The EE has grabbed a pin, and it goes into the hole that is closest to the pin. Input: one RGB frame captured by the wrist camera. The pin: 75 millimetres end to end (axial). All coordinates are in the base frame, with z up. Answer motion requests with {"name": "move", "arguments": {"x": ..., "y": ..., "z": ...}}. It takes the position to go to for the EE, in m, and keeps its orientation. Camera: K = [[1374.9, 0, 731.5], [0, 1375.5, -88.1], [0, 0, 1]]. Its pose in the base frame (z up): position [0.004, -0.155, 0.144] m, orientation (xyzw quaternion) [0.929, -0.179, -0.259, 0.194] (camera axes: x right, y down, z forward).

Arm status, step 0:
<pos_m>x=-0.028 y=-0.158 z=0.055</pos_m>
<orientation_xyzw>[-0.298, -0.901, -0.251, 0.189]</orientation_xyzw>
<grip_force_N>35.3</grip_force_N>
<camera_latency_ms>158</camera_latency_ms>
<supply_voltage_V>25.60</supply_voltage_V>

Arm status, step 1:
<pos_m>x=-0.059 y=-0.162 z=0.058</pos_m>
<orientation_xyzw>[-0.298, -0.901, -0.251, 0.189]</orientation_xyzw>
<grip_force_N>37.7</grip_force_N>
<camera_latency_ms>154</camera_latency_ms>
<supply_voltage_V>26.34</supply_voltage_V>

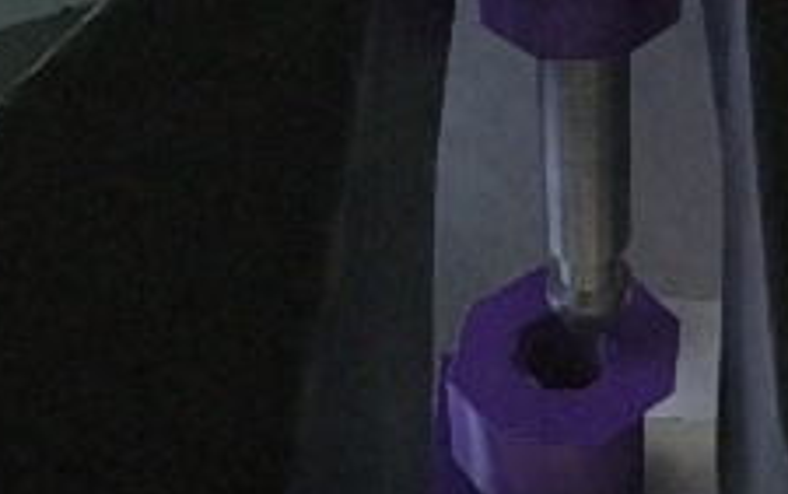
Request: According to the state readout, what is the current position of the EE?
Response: x=-0.059 y=-0.162 z=0.058

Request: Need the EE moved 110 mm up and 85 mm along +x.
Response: {"name": "move", "arguments": {"x": 0.026, "y": -0.162, "z": 0.168}}

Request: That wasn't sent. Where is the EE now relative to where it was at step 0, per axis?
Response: x=-0.031 y=-0.004 z=0.003
